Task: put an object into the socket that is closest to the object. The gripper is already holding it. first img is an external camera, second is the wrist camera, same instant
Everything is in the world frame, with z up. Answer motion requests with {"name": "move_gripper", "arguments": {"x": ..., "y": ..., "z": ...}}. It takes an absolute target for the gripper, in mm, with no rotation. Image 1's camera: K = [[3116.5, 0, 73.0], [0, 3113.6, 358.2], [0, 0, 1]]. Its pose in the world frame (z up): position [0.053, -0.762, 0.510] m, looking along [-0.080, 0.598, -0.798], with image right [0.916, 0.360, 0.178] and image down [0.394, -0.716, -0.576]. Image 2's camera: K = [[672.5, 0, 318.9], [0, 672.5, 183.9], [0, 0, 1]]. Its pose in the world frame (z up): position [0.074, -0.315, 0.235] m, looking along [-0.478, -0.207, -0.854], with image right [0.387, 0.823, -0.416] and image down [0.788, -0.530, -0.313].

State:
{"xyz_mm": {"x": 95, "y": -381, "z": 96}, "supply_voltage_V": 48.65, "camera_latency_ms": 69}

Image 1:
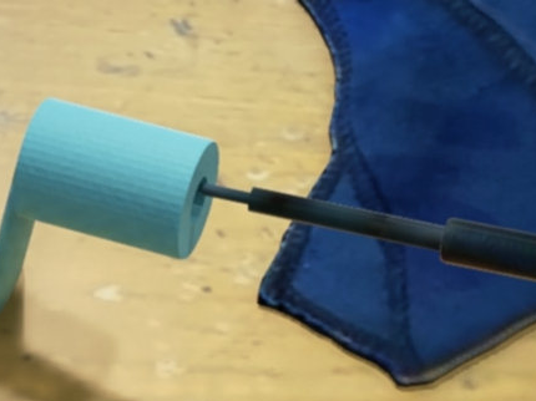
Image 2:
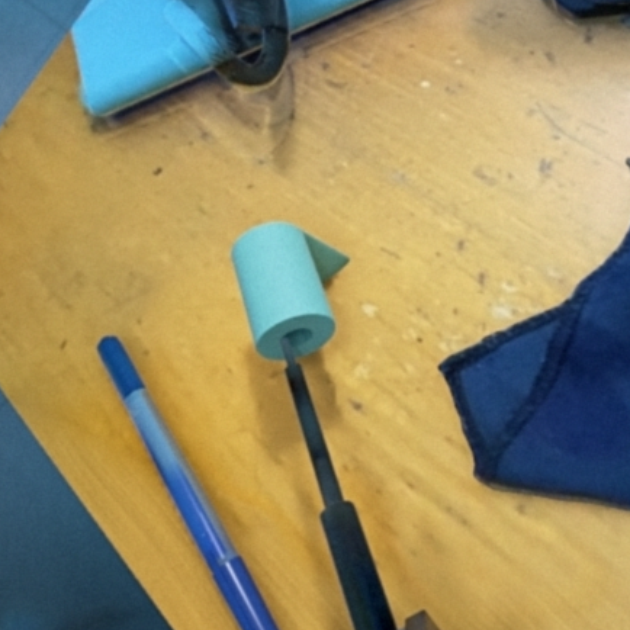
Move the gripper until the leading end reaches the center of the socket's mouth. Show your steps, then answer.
Now at {"x": 95, "y": -381, "z": 96}
Move by {"x": 0, "y": 2, "z": -5}
x: 95 + 0 = 95
y: -381 + 2 = -379
z: 96 - 5 = 91
=> {"name": "move_gripper", "arguments": {"x": 95, "y": -379, "z": 91}}
